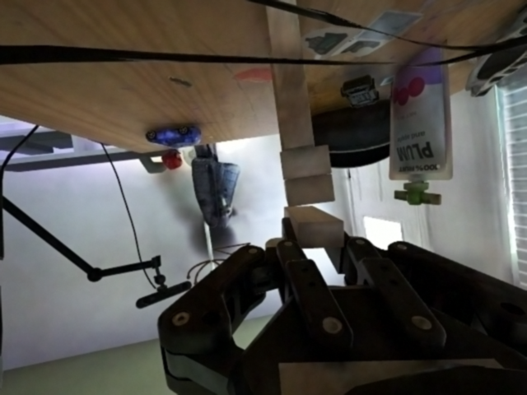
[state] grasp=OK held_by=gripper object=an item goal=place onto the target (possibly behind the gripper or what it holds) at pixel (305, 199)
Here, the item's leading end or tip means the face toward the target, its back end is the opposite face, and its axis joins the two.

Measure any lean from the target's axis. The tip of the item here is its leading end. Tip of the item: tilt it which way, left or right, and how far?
6° to the left

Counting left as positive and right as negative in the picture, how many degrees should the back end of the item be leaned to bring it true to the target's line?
-6°
